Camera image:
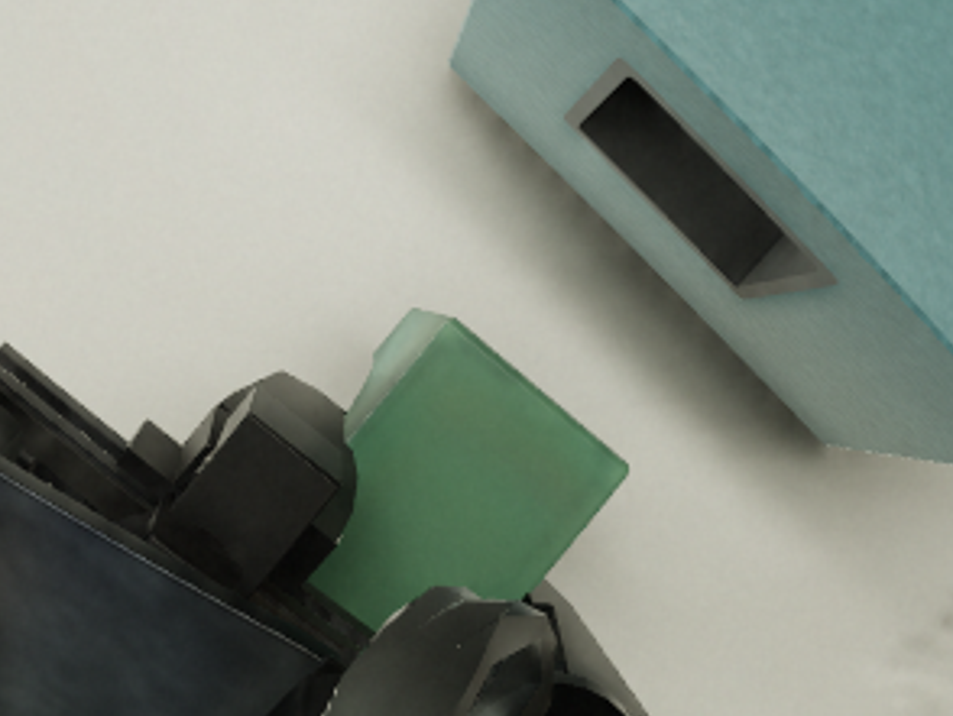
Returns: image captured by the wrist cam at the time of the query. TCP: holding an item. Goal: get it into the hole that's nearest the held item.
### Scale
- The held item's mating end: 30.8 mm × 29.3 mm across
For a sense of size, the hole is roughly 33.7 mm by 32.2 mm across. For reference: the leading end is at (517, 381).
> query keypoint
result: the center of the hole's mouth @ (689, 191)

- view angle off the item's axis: 85.7°
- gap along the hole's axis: 3.25 cm
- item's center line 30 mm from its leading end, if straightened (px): (350, 548)
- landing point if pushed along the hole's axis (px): (687, 202)
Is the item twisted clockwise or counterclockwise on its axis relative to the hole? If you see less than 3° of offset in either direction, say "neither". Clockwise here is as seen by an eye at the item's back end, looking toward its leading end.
clockwise
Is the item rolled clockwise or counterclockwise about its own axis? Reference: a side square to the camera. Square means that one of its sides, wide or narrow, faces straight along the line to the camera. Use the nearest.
clockwise
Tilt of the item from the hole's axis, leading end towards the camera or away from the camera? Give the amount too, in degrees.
towards, 0.7°
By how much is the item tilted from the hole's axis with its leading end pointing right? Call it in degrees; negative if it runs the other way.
-5.2
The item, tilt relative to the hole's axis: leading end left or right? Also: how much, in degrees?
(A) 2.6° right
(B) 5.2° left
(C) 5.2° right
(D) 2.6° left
B
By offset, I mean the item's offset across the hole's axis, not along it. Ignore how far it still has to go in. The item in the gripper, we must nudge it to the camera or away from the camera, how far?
To the camera, 3.8 mm.
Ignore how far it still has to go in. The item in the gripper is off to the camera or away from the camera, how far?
Away from the camera, 3.8 mm.
